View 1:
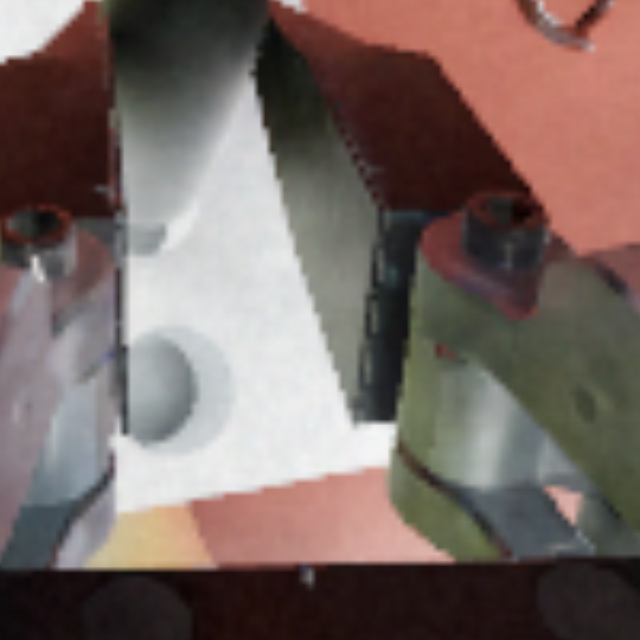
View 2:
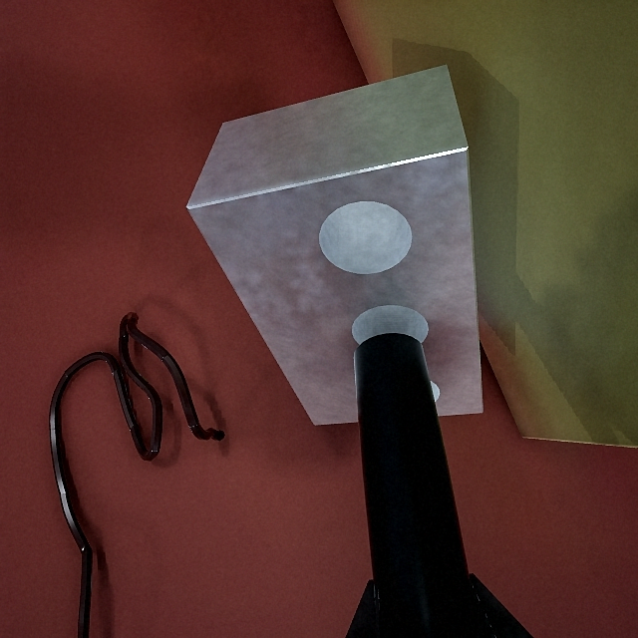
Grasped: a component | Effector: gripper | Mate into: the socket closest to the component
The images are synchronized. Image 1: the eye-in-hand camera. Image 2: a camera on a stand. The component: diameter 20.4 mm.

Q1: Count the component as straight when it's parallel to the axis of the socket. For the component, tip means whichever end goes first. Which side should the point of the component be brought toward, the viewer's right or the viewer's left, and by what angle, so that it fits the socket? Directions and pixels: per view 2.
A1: The viewer's right, 6°
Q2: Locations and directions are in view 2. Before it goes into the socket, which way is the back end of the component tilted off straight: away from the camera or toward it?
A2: The back end is tilted 5° away from the camera.
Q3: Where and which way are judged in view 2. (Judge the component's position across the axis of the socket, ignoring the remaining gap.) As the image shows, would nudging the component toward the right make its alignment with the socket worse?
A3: No
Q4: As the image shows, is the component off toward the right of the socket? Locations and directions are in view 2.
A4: No
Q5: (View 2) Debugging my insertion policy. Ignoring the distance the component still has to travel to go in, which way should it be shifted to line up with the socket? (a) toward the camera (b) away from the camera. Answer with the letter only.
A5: a
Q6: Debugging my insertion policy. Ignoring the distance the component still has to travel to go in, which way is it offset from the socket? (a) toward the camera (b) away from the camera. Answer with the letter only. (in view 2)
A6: b
